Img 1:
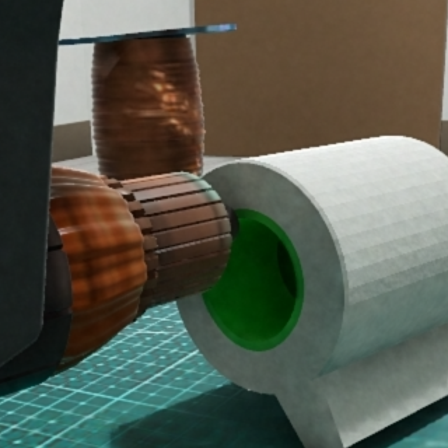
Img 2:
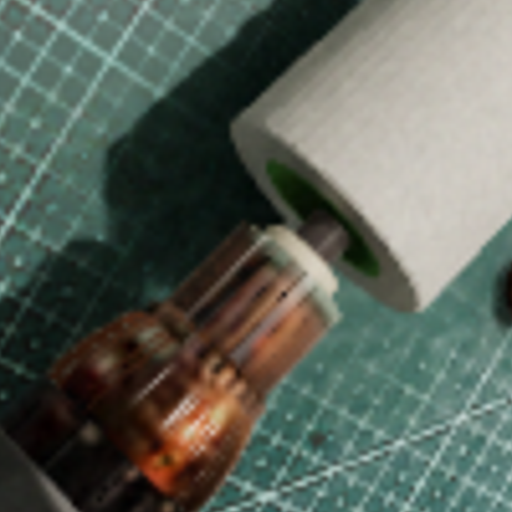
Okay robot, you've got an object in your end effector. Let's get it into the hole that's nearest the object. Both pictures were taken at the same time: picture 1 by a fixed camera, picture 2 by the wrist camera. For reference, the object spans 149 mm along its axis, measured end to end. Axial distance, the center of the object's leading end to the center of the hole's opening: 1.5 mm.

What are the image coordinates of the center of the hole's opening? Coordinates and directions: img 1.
(248, 281)

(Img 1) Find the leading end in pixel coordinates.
(225, 223)

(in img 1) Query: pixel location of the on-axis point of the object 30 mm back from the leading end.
(82, 258)

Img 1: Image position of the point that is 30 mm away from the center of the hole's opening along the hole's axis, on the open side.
(106, 323)

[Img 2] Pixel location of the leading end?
(334, 224)

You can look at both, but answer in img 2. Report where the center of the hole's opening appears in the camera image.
(322, 220)

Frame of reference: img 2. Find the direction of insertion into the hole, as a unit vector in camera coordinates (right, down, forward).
[0.70, -0.66, 0.26]

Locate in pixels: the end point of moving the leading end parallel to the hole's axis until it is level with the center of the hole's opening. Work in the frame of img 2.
(341, 217)

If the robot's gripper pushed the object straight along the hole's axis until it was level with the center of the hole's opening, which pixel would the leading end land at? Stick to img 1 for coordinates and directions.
(232, 222)

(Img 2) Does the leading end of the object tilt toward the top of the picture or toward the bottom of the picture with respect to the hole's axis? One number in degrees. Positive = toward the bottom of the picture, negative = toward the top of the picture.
-2

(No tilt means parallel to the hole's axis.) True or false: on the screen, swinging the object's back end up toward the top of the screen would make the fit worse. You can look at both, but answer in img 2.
False

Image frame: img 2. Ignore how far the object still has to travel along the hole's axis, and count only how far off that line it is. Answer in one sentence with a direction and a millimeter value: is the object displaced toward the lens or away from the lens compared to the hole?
It is displaced 10 mm toward the lens.

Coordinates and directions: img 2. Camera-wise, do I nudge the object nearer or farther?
farther

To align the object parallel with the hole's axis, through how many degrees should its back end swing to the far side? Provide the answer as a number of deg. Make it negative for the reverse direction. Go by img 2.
-1

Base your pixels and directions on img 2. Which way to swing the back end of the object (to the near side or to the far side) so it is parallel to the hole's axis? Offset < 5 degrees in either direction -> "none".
none

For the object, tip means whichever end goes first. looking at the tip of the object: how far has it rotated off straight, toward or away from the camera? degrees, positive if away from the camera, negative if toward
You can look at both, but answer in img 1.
+2°

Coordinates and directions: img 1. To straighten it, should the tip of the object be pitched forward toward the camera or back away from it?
The tip should be pitched forward toward the camera.
